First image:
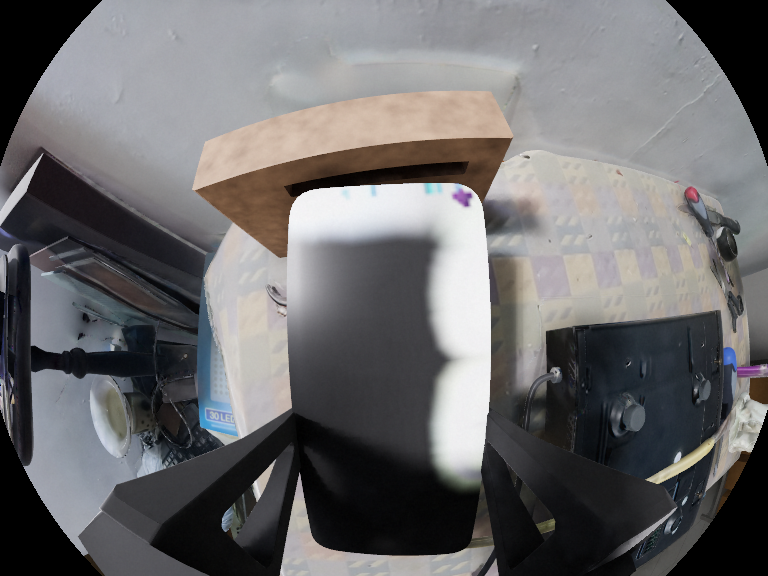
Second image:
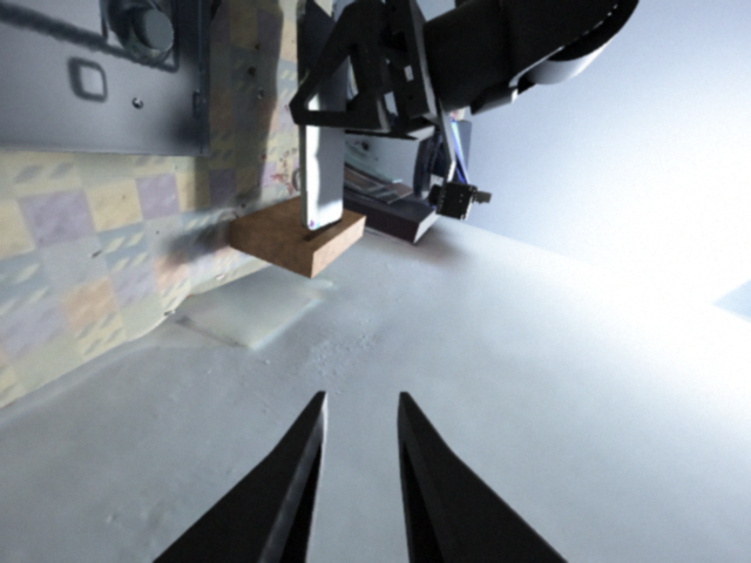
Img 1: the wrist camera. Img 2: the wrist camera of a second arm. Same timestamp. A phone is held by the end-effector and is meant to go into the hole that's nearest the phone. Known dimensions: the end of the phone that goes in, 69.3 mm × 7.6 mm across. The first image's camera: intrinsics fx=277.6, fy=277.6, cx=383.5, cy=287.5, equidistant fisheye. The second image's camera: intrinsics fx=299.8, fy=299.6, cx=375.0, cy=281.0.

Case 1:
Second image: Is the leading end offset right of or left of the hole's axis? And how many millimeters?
0.9 mm left
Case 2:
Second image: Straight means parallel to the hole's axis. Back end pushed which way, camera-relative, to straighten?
Toward the camera.
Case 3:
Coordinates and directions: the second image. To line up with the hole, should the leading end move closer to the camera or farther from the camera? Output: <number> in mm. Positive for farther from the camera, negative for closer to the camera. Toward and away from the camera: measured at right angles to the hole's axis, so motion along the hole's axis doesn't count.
+2.6
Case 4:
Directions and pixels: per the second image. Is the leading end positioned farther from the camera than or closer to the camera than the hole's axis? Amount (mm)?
2.6 mm closer
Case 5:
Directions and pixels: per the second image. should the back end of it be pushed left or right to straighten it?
right
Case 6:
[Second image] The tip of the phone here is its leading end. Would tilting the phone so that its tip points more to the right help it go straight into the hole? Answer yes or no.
no
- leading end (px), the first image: (384, 187)
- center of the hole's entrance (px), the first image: (375, 176)
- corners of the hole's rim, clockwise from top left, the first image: (283, 186), (469, 161), (465, 174), (291, 197)
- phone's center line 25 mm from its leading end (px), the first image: (386, 254)
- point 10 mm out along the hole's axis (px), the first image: (378, 198)
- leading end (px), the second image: (323, 223)
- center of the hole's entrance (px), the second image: (323, 228)
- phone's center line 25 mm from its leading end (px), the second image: (323, 197)
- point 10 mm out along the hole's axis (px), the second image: (324, 219)
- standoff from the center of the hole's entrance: 6.0 mm
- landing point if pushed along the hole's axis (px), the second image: (322, 229)
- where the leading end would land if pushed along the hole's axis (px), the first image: (382, 174)
